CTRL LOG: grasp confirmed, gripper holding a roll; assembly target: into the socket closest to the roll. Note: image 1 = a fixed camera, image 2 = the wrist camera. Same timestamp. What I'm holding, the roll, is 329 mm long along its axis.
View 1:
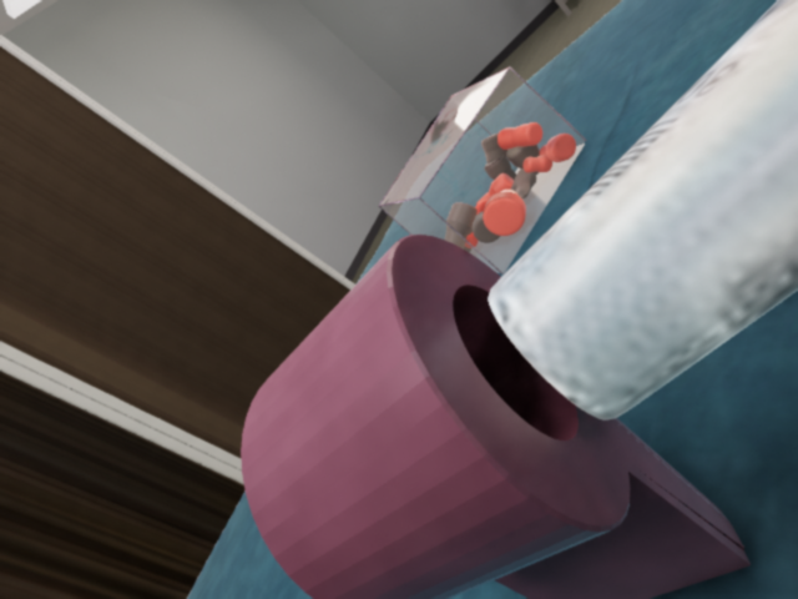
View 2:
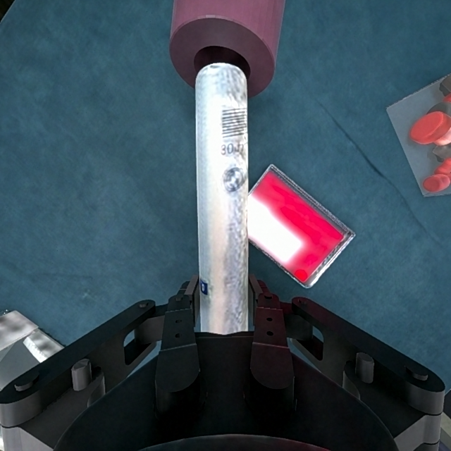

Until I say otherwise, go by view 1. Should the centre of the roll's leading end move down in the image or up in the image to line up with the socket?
up

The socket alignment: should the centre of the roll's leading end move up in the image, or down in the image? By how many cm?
0.3 cm up

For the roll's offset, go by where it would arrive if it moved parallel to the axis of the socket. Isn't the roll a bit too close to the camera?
No

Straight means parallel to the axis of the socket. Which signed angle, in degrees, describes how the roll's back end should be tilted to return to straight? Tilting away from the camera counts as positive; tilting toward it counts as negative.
-7°

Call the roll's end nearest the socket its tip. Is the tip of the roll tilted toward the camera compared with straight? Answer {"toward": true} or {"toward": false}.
{"toward": true}

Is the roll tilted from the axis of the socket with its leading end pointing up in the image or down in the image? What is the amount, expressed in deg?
6° down

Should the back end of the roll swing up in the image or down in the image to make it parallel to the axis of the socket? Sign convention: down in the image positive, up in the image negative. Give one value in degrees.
6
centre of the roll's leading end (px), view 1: (544, 353)
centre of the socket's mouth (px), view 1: (516, 354)
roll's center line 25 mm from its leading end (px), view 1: (643, 267)
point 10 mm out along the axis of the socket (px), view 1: (554, 326)
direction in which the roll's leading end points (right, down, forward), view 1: [-0.64, 0.69, 0.34]
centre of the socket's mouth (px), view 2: (222, 70)
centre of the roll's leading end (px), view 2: (221, 80)
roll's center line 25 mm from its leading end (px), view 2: (221, 118)
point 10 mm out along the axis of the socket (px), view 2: (220, 86)
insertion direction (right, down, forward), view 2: [0.14, -0.99, -0.10]
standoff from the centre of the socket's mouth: 0.4 cm
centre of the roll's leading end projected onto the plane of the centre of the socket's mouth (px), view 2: (221, 74)
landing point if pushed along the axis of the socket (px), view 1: (528, 364)

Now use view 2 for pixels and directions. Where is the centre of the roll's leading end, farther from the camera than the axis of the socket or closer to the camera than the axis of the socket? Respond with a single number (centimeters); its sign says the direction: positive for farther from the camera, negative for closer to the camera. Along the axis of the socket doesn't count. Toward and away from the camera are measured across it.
0.4
